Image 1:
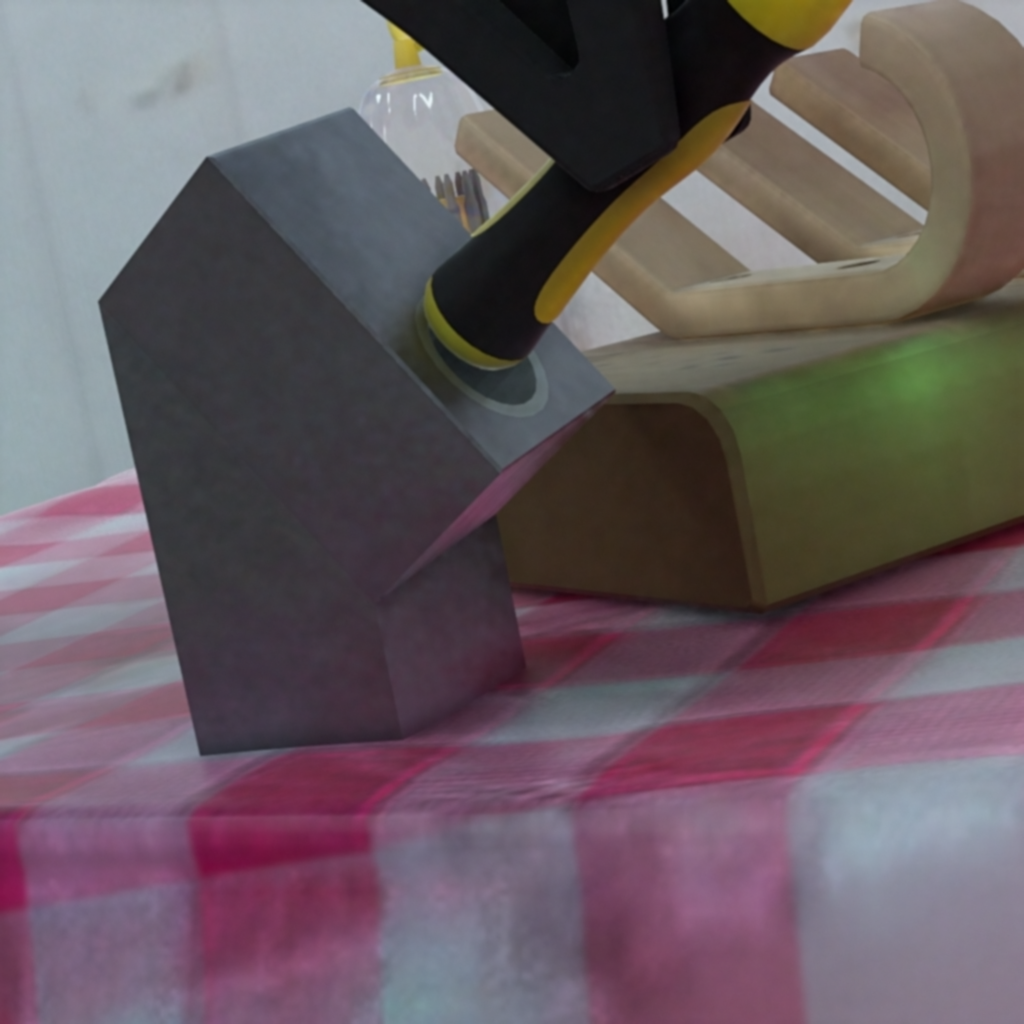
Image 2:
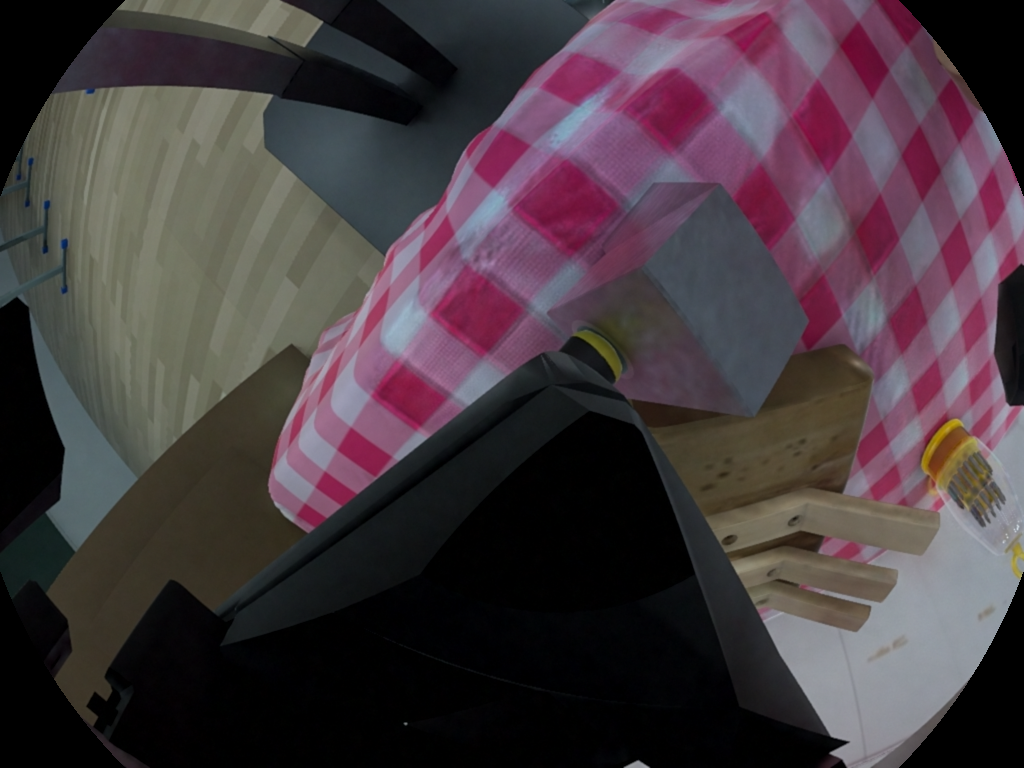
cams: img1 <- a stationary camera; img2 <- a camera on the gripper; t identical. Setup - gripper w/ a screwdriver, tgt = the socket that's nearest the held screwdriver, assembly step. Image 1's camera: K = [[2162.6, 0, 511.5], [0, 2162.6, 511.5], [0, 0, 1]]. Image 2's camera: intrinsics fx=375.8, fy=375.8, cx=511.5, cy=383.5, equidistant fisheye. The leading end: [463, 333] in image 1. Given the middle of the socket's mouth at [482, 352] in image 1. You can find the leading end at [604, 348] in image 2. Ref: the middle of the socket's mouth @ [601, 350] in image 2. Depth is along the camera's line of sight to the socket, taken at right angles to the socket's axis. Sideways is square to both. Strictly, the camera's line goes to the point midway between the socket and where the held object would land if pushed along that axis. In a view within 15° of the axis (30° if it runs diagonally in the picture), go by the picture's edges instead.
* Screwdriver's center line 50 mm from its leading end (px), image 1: [672, 100]
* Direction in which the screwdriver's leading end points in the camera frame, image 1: [-0.57, 0.57, 0.59]
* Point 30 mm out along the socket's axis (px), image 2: [533, 424]
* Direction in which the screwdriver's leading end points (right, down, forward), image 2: [0.73, -0.67, 0.11]
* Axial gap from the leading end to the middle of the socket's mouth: 0.4 mm
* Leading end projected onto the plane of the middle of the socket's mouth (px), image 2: [605, 347]
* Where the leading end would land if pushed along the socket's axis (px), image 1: [462, 334]
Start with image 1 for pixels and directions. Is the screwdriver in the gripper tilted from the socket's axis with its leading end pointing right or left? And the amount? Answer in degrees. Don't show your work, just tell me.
0 degrees
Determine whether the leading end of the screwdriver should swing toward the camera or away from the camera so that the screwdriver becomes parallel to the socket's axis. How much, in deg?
Toward, 3 degrees
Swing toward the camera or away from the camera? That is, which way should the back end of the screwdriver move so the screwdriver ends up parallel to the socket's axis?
Away
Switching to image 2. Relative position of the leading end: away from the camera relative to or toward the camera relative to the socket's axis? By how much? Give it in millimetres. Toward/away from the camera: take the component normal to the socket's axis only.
Toward, 4.0 mm
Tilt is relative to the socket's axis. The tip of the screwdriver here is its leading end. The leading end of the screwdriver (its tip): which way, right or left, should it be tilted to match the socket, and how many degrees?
Left, 3°
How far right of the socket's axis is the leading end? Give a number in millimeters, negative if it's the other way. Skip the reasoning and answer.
0.2
